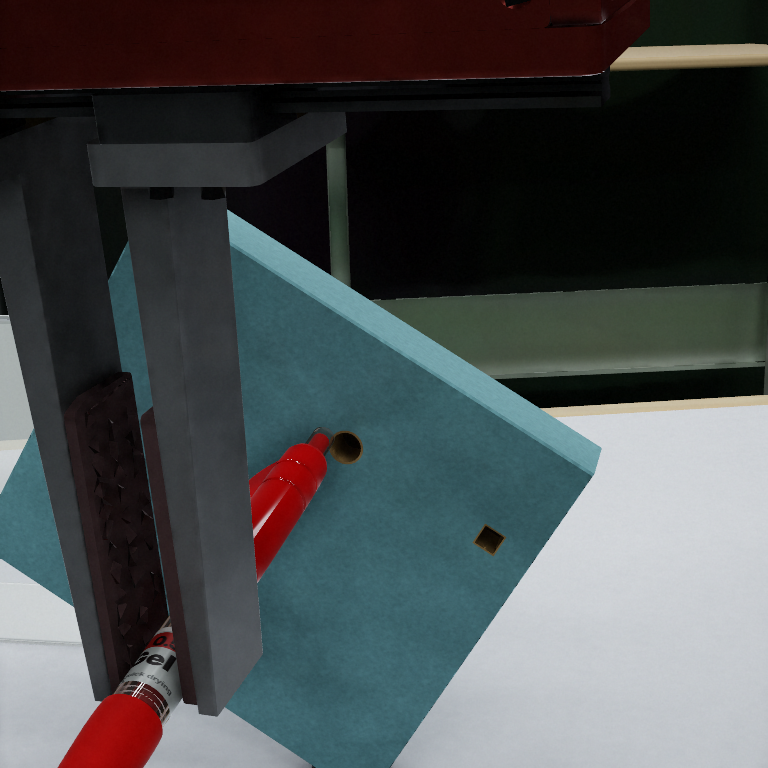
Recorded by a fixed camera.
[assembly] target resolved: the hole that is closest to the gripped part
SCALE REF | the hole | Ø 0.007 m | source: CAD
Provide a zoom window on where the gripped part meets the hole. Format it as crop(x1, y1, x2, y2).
crop(260, 370, 380, 490)
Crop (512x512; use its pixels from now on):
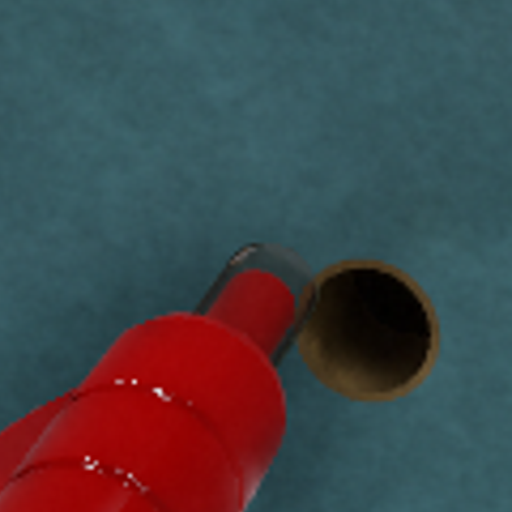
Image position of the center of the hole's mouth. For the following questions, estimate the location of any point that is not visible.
x=366, y=330
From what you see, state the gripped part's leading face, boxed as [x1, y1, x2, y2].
[233, 231, 325, 316]
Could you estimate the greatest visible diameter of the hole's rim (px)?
131
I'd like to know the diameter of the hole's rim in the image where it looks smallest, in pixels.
119
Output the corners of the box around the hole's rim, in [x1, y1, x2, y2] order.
[303, 268, 430, 393]
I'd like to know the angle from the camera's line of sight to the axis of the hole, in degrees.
24
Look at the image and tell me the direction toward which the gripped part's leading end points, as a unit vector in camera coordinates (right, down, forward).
[0.30, -0.47, 0.83]
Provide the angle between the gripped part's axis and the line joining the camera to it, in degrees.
37
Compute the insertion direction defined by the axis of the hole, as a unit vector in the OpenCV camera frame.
[0.24, -0.26, 0.93]
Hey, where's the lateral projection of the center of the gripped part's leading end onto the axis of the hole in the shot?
x=359, y=339
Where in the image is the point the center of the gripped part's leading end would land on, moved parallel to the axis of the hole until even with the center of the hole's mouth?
x=287, y=265
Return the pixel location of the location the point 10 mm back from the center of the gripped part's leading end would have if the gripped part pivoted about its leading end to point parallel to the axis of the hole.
x=225, y=332
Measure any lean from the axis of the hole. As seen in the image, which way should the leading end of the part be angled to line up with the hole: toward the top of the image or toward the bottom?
bottom
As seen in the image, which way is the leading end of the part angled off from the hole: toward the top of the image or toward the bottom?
top
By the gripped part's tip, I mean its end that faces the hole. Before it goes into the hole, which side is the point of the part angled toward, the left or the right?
It's angled toward the right.
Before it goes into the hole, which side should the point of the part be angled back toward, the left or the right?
It should be angled back toward the left.
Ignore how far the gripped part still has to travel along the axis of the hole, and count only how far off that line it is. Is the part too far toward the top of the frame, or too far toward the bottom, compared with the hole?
Too far toward the top
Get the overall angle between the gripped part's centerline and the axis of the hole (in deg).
13
